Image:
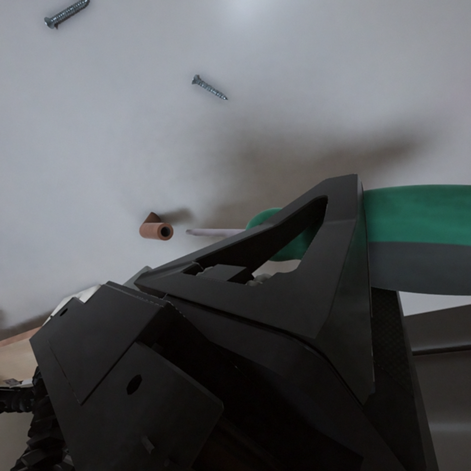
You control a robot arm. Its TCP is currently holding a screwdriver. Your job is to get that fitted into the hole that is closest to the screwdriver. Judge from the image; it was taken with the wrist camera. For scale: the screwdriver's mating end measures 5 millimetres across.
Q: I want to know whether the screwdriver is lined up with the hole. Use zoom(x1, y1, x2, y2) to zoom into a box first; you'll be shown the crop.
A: zoom(130, 190, 230, 290)
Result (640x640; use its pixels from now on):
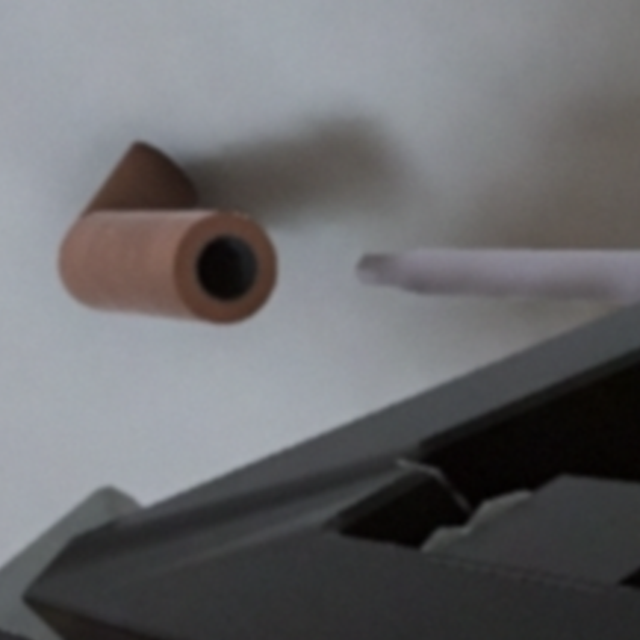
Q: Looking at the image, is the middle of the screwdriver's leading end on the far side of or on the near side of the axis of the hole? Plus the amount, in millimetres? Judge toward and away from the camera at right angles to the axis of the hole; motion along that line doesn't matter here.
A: Far side, 4 mm
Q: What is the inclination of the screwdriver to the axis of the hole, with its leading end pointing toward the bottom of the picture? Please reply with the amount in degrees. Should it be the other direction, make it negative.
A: 1
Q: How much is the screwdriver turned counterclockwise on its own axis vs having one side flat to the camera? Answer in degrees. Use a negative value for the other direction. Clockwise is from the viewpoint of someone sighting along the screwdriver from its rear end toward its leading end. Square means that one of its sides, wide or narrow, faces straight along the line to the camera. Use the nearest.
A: -3
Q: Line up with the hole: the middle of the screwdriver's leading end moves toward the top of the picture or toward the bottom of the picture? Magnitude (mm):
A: Down, 1 mm
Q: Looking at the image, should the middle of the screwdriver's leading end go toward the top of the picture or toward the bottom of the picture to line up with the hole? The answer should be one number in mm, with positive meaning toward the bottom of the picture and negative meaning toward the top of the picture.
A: 1
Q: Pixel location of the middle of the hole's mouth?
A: (226, 268)
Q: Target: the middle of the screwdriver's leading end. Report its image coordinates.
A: (358, 270)
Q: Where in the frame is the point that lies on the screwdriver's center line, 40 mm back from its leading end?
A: (558, 274)
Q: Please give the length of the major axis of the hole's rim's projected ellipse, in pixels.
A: 65 px
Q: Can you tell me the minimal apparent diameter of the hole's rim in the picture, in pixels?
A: 60 px
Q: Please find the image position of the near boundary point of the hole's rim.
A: (196, 266)
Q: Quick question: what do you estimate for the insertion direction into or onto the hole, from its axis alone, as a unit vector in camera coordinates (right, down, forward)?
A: [-0.62, -0.03, 0.78]
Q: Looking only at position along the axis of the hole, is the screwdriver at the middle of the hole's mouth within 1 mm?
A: No
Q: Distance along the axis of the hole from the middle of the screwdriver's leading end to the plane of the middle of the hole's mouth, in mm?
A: 27 mm
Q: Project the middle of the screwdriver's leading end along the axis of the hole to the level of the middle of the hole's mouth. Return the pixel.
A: (254, 265)
